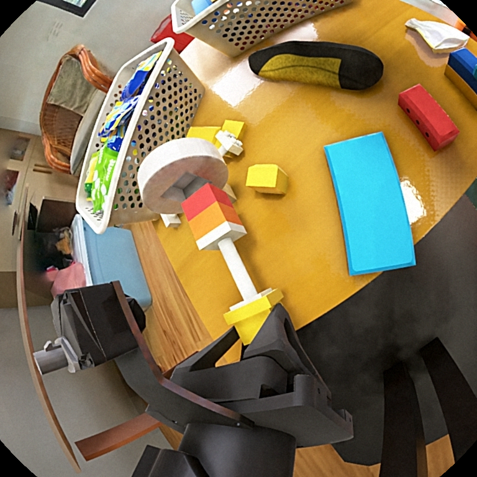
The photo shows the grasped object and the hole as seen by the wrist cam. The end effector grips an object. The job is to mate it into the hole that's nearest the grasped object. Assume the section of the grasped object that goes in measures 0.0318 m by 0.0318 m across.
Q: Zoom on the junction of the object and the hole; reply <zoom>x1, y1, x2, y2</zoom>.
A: <zoom>90, 140, 330, 380</zoom>
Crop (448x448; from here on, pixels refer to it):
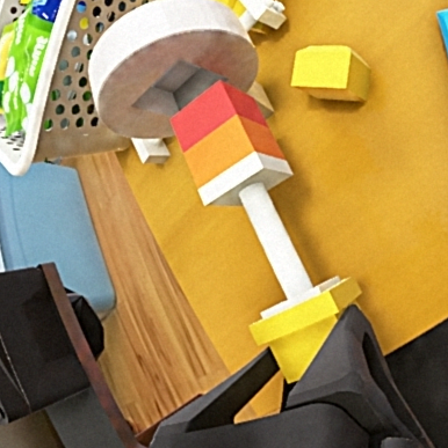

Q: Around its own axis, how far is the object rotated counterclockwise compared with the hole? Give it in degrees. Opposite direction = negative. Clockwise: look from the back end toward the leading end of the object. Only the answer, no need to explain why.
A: -5

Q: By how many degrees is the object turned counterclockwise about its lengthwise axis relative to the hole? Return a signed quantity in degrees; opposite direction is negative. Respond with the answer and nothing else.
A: -5

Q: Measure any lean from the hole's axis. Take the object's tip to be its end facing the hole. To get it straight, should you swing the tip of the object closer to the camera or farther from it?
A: farther

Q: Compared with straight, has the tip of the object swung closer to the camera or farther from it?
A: closer

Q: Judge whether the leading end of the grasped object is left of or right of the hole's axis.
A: Right

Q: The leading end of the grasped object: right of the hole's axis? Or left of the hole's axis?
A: Right

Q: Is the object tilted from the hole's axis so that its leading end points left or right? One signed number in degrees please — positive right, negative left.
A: -2

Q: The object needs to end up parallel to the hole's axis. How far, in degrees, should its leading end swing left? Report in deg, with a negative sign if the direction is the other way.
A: -2

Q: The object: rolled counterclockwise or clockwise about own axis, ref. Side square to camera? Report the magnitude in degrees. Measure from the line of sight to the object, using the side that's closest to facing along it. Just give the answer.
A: 24° counterclockwise

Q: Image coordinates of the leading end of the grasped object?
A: (213, 108)

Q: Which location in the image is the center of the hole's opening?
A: (180, 91)

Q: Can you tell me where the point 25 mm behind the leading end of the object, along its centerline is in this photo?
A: (232, 150)

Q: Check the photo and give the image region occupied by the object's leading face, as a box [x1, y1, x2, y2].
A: [170, 80, 253, 131]

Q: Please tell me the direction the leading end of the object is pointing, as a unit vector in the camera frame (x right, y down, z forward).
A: [-0.43, -0.87, 0.26]

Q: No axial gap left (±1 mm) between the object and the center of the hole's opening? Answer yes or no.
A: No

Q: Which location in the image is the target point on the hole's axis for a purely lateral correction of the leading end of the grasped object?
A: (189, 115)

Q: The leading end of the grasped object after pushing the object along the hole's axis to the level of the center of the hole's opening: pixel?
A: (203, 85)

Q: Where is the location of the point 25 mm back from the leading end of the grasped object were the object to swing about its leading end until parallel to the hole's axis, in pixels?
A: (231, 150)
